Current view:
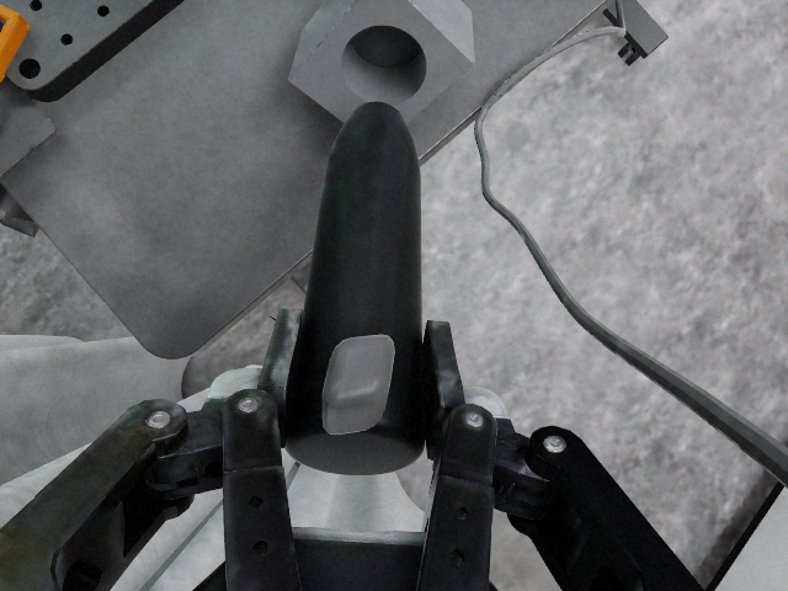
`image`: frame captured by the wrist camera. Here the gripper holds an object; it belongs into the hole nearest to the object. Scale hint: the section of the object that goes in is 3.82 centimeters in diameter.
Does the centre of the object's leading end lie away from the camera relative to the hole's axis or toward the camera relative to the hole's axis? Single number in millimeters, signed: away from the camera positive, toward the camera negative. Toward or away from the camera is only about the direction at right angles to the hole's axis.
10.5
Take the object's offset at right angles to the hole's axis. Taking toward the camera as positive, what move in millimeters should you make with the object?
10.5 mm
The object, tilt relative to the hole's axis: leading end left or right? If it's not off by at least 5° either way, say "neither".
neither
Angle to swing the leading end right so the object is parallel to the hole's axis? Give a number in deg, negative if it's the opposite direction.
1
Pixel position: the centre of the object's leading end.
[376, 124]
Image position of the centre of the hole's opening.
[383, 67]
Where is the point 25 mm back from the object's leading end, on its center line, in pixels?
[373, 161]
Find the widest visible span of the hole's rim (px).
86
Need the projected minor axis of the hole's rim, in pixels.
79
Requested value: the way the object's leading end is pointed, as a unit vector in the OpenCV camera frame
[0.03, -0.80, 0.60]
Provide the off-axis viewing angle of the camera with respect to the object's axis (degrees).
36
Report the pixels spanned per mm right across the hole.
2.2
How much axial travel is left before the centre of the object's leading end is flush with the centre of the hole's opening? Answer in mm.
28.0 mm
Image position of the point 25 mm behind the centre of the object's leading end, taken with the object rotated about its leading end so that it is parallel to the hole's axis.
[372, 161]
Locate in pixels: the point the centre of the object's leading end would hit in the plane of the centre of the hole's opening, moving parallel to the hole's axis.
[381, 88]
